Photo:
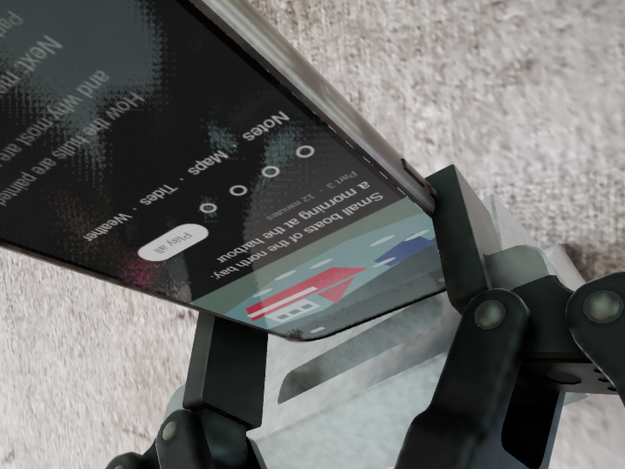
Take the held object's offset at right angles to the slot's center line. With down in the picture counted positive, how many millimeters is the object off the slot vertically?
-22 mm
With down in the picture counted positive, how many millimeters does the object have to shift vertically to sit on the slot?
22 mm
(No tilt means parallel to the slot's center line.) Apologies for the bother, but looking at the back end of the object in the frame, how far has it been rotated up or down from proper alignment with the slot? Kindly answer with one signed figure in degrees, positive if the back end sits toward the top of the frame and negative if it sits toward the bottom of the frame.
-9°
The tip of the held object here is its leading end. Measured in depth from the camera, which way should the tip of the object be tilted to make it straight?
Toward the camera
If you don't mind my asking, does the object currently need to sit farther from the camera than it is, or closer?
farther
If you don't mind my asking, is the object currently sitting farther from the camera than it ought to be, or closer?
closer
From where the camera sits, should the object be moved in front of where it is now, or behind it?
behind
